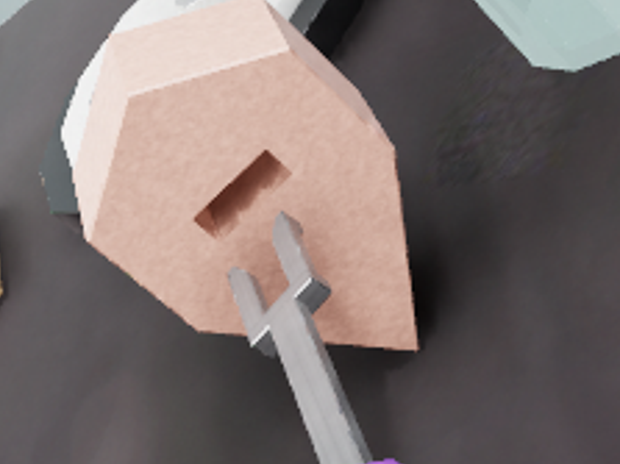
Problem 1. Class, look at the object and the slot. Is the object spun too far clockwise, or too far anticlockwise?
anticlockwise
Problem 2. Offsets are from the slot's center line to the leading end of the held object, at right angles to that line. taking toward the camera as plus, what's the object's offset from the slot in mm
-8.4 mm
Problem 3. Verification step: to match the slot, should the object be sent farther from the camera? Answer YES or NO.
NO
